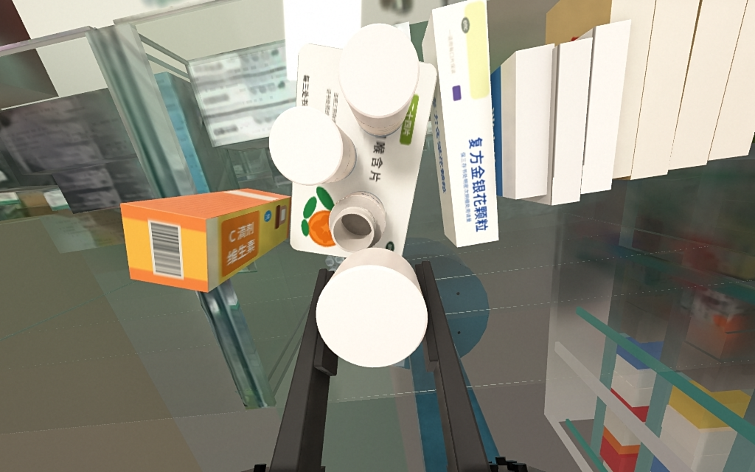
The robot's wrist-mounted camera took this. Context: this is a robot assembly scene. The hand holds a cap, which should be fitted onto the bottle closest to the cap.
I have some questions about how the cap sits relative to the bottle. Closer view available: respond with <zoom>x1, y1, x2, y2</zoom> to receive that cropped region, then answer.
<zoom>250, 150, 470, 370</zoom>
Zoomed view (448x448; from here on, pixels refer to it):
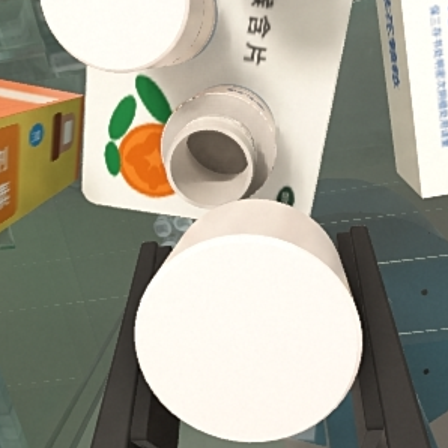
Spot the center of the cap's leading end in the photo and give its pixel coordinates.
(256, 282)
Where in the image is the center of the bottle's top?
(209, 168)
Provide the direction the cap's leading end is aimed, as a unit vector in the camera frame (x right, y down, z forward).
[0.05, -0.19, 0.98]
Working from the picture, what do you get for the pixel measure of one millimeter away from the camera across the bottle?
3.2
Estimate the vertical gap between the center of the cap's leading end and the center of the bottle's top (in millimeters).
35.6 mm
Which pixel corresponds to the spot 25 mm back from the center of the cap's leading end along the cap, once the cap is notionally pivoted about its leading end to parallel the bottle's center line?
(250, 352)
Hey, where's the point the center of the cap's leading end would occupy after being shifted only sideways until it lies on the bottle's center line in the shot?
(187, 210)
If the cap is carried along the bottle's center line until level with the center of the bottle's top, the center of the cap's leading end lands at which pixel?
(260, 224)
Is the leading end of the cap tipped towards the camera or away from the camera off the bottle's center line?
away
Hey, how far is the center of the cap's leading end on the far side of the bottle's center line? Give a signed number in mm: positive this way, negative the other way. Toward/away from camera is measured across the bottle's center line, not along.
13.5
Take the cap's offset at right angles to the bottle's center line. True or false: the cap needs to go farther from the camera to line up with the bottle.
False
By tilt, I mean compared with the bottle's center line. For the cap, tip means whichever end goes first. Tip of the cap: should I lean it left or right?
Left.
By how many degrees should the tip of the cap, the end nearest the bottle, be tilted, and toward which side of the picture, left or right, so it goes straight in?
3° to the left
